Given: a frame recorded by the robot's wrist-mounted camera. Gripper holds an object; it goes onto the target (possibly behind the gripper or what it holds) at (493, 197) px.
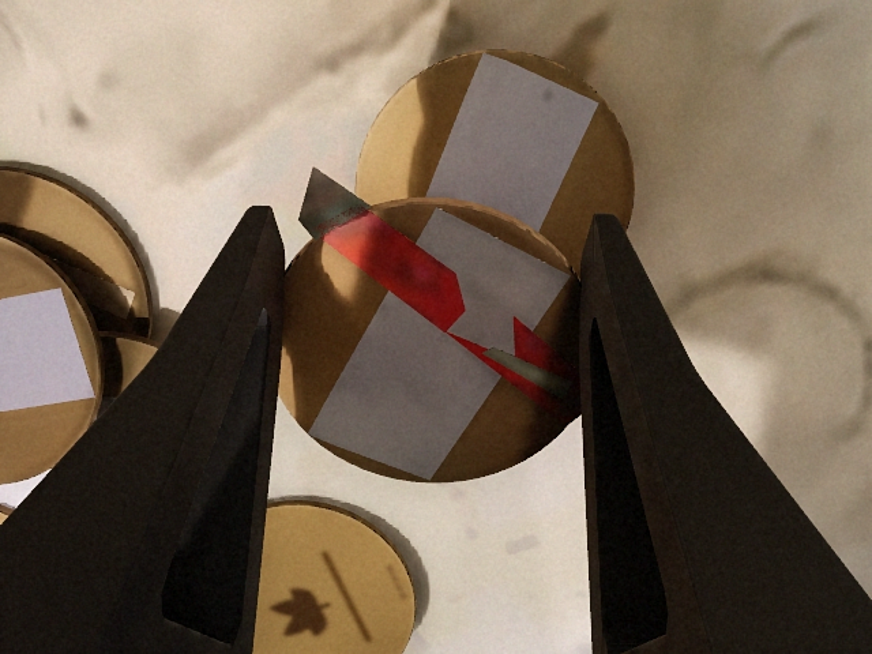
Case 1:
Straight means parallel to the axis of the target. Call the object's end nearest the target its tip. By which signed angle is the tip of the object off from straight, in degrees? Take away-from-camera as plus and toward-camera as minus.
-7.9°
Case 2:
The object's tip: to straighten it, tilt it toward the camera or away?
Away, by 7.9°.
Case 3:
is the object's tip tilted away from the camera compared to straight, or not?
no
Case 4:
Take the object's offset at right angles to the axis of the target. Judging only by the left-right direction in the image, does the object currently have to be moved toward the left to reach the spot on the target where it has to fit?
No
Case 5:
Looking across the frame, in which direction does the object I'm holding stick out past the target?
To the left.
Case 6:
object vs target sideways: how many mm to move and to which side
11.4 mm, right
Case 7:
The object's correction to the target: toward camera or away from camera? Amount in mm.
Toward camera, 18.0 mm.
